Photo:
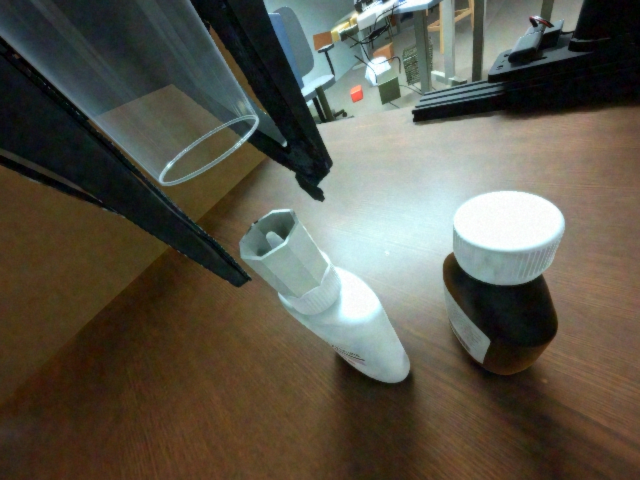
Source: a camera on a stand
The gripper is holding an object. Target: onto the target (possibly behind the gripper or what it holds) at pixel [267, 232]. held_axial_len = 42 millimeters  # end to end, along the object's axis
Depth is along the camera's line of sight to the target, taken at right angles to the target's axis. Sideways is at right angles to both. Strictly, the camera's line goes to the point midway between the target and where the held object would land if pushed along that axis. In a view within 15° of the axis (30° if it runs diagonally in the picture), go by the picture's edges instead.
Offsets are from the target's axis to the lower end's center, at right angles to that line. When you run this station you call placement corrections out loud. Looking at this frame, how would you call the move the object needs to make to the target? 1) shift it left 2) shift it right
1

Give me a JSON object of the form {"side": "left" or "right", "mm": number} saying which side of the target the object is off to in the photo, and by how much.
{"side": "right", "mm": 2.9}

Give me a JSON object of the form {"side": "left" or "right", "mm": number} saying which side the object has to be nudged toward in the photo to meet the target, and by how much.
{"side": "left", "mm": 2.9}

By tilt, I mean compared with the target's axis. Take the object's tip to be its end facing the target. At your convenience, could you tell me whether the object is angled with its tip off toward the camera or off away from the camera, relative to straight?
Away

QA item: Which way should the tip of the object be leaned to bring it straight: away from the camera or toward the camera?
The tip should be leaned 3° toward the camera.
